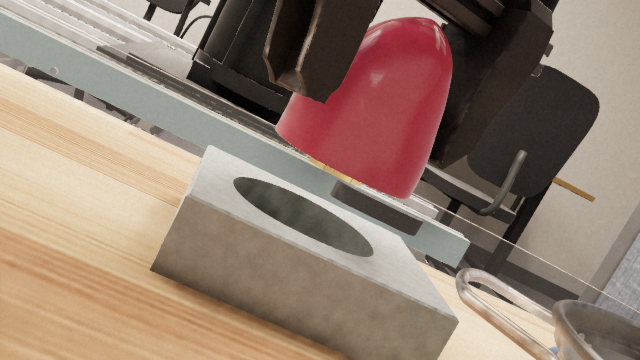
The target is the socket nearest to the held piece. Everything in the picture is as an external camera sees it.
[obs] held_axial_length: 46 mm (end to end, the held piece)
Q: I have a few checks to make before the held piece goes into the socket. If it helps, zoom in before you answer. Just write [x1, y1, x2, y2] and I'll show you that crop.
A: [140, 0, 500, 360]
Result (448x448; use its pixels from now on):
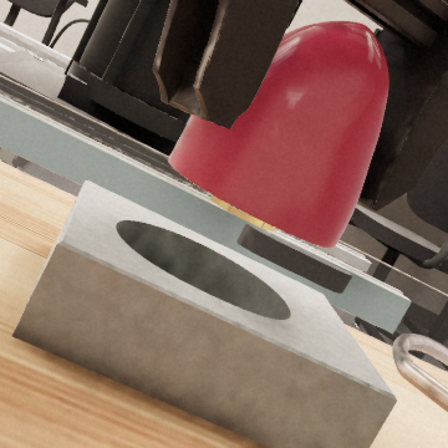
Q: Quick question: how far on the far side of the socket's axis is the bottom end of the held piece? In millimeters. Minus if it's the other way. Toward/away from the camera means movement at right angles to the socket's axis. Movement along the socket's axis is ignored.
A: 5.7
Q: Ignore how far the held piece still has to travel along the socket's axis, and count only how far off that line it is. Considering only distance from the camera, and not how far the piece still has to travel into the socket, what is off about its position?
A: It is too far from the camera
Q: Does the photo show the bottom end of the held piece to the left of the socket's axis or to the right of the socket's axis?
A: right
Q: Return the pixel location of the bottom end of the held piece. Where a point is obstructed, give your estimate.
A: [251, 202]
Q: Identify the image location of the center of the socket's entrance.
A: [204, 267]
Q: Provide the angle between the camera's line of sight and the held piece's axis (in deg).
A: 83 degrees
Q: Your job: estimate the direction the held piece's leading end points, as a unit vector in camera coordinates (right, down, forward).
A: [-0.46, 0.87, 0.17]
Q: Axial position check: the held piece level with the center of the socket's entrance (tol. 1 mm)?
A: no
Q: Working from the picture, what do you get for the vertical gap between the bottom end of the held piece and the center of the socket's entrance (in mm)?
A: 16.8 mm
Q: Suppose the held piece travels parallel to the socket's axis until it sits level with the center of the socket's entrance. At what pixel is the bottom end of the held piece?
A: [216, 267]
